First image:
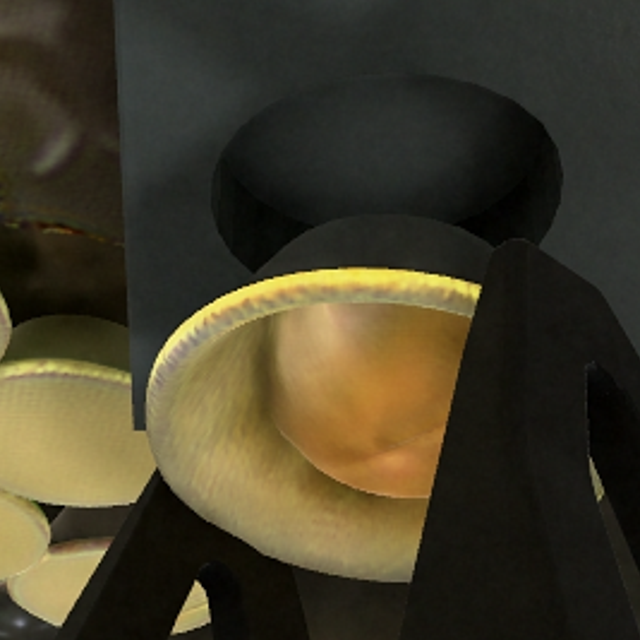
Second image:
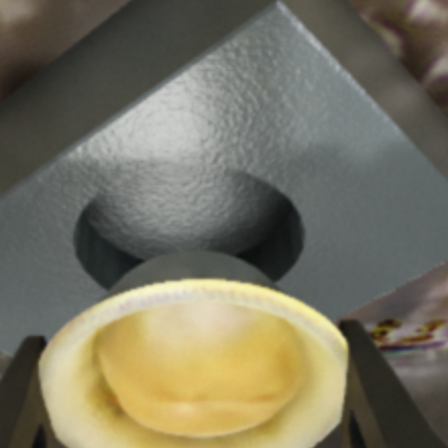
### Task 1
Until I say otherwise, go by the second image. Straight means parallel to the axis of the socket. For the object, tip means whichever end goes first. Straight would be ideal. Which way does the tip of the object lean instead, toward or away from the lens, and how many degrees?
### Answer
Away from the lens, 9°
